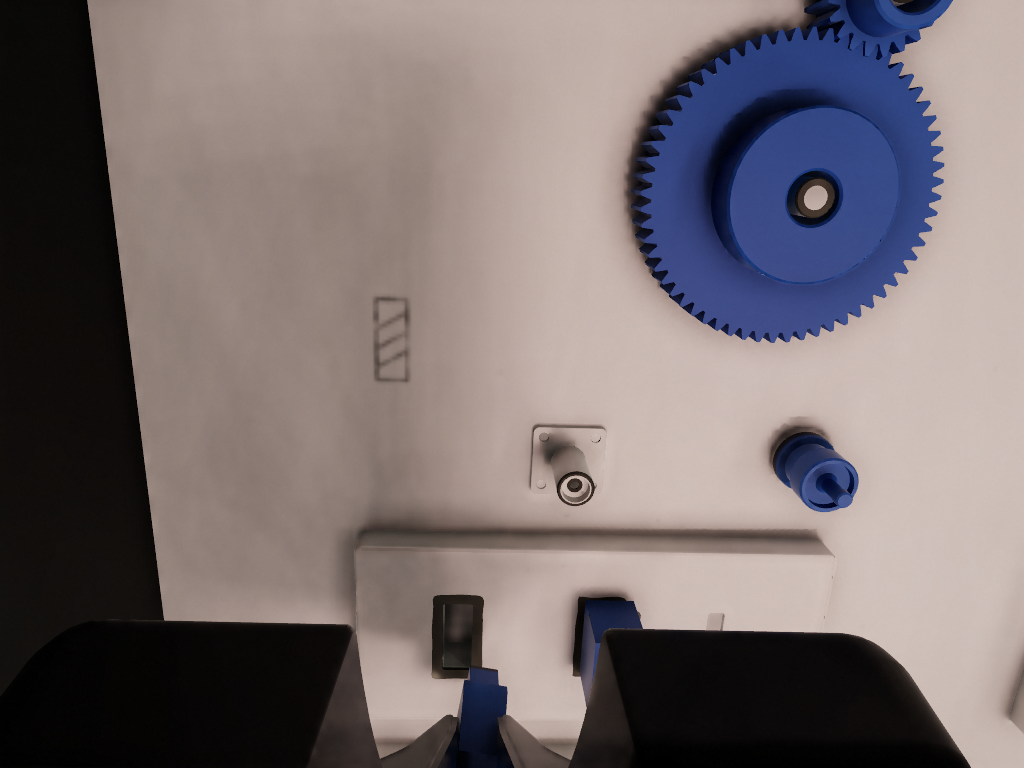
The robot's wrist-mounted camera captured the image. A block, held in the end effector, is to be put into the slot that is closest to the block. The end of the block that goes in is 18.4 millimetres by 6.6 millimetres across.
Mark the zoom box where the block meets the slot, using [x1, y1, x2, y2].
[300, 478, 590, 768]
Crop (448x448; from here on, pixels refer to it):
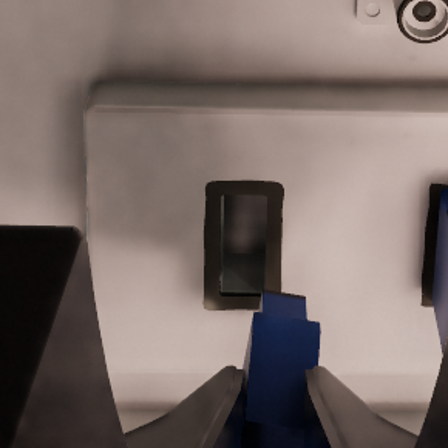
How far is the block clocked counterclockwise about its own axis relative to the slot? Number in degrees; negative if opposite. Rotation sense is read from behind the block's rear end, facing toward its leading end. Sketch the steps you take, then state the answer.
Across its leading end, its midline runs from x=251, y=347 to x=294, y=354
Matched to the slot, that would run from x=250, y=350 to x=294, y=350
So it's rolled about 9° clockwise
So: -9
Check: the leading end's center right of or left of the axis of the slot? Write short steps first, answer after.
Leading end at x=272, y=350, slot at x=243, y=246
Gap along the axis ≈ 15.3 mm
Pushed straight in, it lands at x=273, y=282
Its miss has a component of 31.7 px right
Scale that way ≈ 6.19 px/mm
Offset = 31.7 / 6.19 = 5.1 mm
So: Right
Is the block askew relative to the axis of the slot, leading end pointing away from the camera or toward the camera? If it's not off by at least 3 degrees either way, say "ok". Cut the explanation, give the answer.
Away
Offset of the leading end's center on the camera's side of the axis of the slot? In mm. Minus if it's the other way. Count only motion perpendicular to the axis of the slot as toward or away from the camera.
-6.7
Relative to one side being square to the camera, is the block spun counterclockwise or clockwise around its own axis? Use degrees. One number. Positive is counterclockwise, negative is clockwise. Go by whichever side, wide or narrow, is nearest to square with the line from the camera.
-10
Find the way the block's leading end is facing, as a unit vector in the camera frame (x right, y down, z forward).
[-0.04, -0.09, 1.00]
